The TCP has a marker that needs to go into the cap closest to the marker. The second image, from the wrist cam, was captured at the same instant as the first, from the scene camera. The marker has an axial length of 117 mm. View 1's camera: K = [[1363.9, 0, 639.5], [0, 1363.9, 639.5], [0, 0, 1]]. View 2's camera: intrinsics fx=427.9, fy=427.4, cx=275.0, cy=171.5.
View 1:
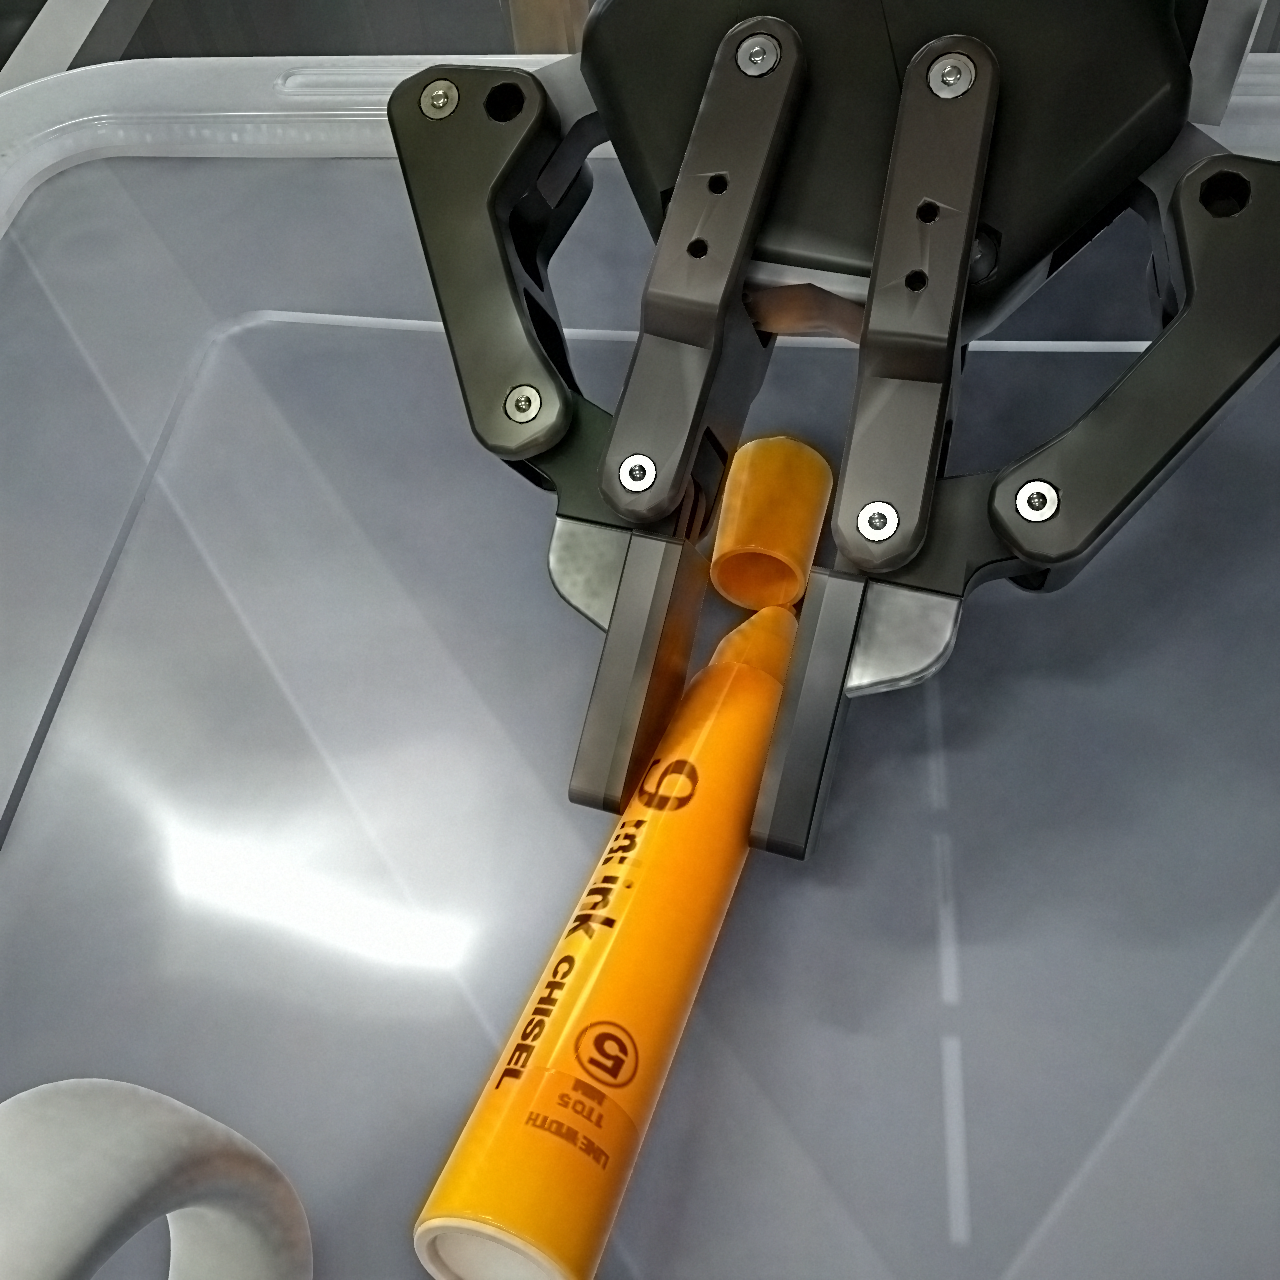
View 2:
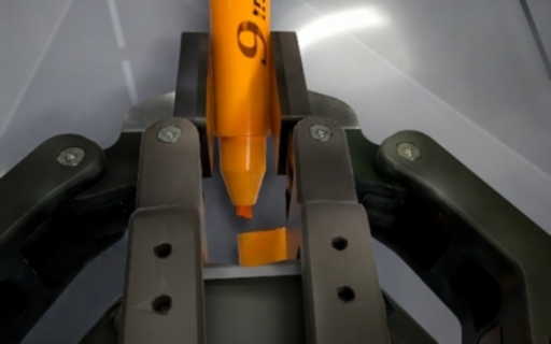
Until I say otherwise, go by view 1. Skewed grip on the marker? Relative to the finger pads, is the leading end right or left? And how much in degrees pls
0 degrees

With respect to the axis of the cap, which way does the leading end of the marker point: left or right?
Right

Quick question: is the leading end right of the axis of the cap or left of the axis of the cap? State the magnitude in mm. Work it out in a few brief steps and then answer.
Leading end at (782, 606), cap at (757, 580)
Gap along the axis ≈ 4.2 mm
Pushed straight in, it lands at (786, 587)
Its miss has a component of 29.3 px right
Scale that way ≈ 6.09 px/mm
Offset = 29.3 / 6.09 = 4.8 mm
So: Right, 4.8 mm

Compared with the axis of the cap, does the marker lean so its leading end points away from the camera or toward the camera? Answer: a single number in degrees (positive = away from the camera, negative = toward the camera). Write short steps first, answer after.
If it were straight, the marker would be seen about 51° from end-on
It's seen about 39° from end-on
Its rear end leans 51 - 39 = 12° toward the camera, so its leading end points away from the camera
So: 12
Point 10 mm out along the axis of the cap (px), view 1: (747, 626)
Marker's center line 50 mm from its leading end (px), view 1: (689, 818)
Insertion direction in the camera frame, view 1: [0.22, -0.77, 0.60]
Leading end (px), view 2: (245, 219)
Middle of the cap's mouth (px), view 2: (262, 231)
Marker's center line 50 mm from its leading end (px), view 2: (242, 55)
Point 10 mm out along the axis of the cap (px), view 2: (258, 199)
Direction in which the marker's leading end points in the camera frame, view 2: [0.01, 0.99, 0.11]
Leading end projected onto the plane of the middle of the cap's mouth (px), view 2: (247, 233)
